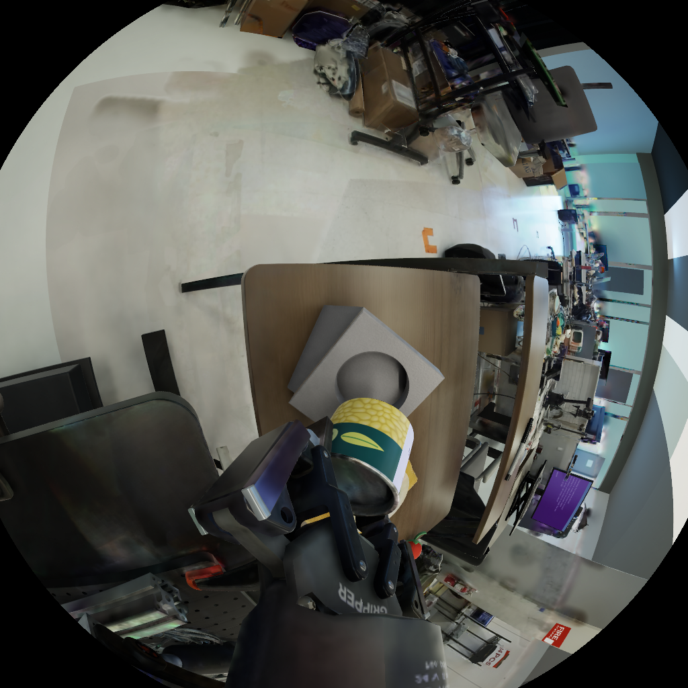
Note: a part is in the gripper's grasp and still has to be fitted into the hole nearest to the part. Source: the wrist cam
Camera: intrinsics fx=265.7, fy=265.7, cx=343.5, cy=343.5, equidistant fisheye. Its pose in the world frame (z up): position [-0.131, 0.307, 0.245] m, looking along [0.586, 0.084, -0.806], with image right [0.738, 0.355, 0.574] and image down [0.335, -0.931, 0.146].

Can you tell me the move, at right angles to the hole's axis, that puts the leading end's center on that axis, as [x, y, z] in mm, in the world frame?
[-10.0, 16.9, 0.5]

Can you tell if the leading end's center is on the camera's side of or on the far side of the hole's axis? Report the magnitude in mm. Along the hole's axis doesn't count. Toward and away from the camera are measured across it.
far side, 19.6 mm

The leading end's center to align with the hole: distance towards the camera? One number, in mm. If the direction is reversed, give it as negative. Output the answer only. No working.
19.6

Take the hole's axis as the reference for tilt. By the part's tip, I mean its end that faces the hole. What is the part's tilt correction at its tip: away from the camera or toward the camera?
The tip needs 11° away from the camera.

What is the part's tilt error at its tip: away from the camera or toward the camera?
The tip is off by 11° toward the camera.

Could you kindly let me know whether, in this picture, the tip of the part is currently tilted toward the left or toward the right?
The tip is tilted toward the right.

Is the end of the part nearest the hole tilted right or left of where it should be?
right

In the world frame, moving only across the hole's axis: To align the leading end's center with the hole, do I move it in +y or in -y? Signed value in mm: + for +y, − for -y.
16.9

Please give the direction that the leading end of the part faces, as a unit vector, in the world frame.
[0.62, 0.59, -0.52]
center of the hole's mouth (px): [371, 387]
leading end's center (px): [372, 431]
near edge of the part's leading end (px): [369, 397]
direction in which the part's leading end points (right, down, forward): [0.36, -0.42, 0.83]
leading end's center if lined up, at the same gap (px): [372, 408]
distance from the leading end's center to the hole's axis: 19.6 mm
